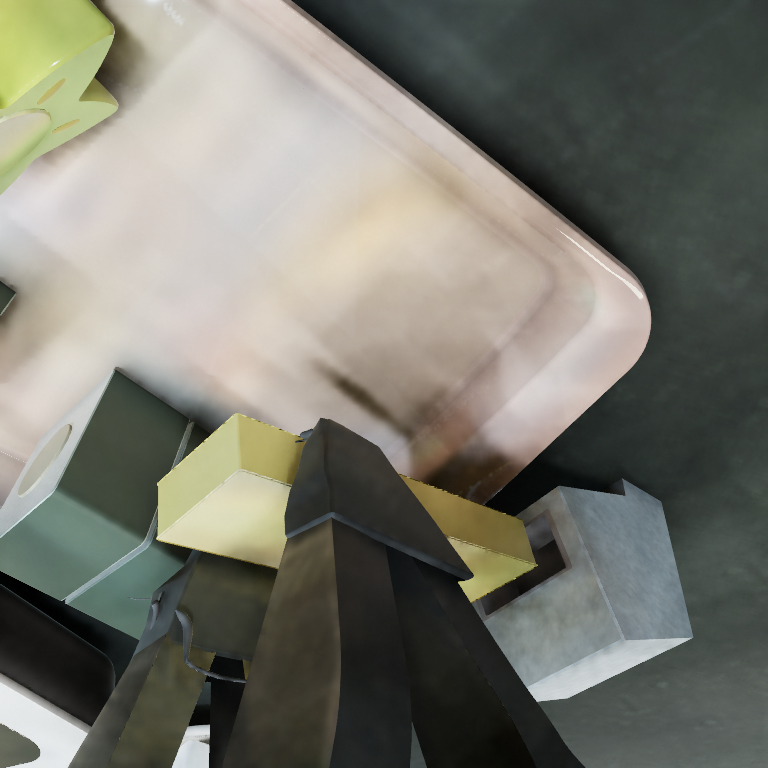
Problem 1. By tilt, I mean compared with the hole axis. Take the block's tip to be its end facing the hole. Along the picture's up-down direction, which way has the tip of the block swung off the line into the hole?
Downward

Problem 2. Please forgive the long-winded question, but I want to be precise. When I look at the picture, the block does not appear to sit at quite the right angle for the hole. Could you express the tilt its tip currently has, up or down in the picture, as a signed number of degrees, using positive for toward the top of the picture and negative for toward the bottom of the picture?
-9.0°

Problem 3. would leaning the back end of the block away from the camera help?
yes

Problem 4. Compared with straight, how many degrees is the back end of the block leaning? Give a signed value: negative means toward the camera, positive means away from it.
-3.2°

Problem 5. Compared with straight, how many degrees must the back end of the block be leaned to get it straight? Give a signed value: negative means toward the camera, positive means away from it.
+3.2°

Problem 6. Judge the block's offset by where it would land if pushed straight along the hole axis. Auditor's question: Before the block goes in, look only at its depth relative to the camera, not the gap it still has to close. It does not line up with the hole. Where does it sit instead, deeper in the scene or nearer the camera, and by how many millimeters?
Deeper in the scene, 2.2 mm

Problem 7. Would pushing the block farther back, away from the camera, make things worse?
Yes
